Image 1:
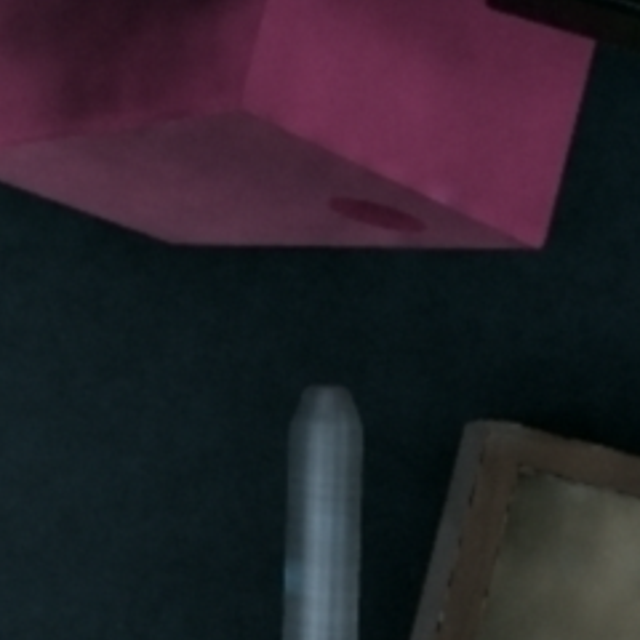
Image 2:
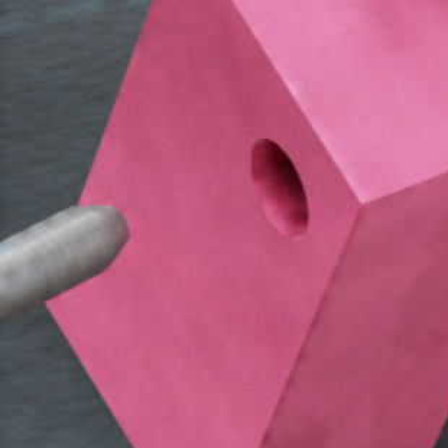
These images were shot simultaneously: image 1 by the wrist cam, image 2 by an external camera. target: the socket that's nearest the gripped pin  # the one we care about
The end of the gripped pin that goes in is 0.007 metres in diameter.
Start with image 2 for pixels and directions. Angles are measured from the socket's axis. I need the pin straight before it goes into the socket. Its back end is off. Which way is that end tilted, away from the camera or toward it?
Toward the camera.
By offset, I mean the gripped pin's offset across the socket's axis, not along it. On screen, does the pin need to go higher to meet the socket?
No
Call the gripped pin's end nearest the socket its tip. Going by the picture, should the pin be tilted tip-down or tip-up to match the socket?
tip-down
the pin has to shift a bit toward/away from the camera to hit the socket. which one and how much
away, 1 mm
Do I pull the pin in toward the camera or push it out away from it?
Push it out away from the camera, 1 mm.
